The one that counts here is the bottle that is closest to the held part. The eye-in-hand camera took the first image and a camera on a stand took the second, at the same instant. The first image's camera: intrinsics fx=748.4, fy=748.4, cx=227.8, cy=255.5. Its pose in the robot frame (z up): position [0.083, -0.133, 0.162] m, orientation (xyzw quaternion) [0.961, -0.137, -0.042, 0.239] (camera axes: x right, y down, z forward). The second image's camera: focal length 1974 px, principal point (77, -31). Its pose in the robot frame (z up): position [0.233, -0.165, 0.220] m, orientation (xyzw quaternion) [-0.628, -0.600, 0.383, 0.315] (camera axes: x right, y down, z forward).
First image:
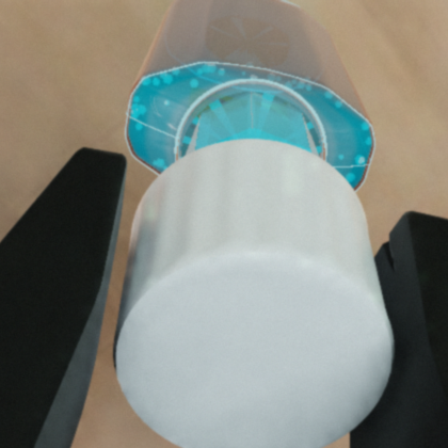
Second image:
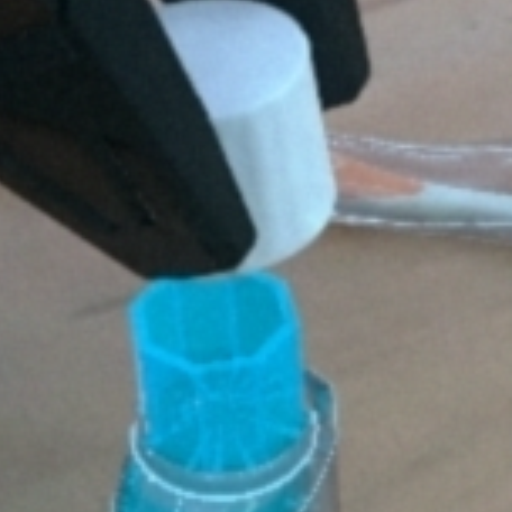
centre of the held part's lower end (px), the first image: (249, 245)
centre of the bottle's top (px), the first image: (252, 202)
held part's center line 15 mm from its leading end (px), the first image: (252, 342)
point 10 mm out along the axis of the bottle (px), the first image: (254, 241)
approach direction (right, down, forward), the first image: [0.02, -0.47, 0.88]
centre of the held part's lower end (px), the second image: (221, 206)
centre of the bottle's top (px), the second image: (214, 315)
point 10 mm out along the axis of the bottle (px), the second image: (207, 239)
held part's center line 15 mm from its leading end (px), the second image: (198, 83)
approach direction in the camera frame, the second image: [0.10, 0.85, 0.51]
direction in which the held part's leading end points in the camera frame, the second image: [0.19, 0.85, 0.49]
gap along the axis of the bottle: 14 mm
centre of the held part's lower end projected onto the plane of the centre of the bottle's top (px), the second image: (230, 313)
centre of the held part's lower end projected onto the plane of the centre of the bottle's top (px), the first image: (248, 189)
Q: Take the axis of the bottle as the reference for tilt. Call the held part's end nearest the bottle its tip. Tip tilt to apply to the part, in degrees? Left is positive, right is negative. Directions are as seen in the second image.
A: +5°
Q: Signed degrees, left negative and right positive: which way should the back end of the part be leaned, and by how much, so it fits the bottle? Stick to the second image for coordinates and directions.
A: +5°
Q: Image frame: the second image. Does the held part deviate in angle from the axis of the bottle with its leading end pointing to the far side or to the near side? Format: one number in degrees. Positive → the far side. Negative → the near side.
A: -1
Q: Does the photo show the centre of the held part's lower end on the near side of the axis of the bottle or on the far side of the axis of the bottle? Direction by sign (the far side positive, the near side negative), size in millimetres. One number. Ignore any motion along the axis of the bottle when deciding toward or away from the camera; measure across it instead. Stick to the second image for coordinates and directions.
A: 0
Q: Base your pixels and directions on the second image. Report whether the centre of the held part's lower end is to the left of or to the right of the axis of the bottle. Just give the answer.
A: right
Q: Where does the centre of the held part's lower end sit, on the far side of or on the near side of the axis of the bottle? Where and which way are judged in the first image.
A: near side
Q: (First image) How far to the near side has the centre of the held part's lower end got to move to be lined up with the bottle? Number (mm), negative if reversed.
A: -2
